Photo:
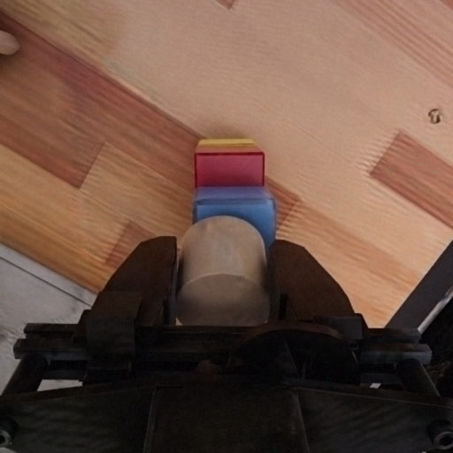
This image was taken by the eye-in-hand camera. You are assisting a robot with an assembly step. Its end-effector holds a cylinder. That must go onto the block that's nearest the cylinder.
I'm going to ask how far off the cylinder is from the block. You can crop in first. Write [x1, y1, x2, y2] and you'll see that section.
[90, 140, 300, 350]
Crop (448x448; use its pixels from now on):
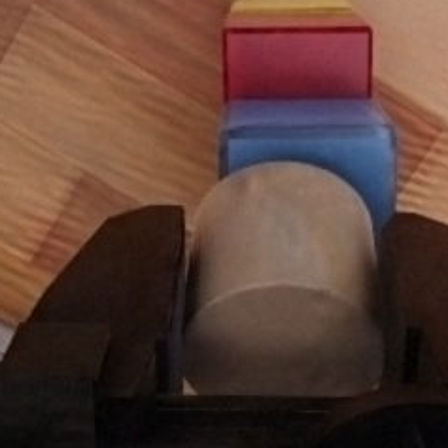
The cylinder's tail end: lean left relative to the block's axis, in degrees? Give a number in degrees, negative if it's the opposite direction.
4
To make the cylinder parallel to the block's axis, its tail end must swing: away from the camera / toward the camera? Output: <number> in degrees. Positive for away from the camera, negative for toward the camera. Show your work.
If it were straight, the cylinder would be seen about 18° from end-on
It's seen about 39° from end-on
Its tail end leans 39 - 18 = 21° away from the camera, so its leading end points toward the camera
Answer: -21
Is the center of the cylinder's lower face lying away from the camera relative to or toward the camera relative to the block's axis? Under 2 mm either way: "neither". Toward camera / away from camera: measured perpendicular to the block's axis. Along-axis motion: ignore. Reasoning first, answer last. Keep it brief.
Leading end at (282, 232), block at (308, 212)
Gap along the axis ≈ 6.1 mm
Pushed straight on, it lands at (281, 221)
Its miss has a component of 6.0 px away from the camera
Scale that way ≈ 5.61 px/mm
Offset = 6.0 / 5.61 = 1.1 mm
Answer: neither
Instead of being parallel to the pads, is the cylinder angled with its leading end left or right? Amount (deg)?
0°
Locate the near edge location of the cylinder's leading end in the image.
(270, 159)
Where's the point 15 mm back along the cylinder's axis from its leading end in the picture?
(282, 294)
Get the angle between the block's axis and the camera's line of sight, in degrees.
17°
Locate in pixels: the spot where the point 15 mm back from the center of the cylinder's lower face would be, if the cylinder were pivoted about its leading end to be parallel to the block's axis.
(284, 262)
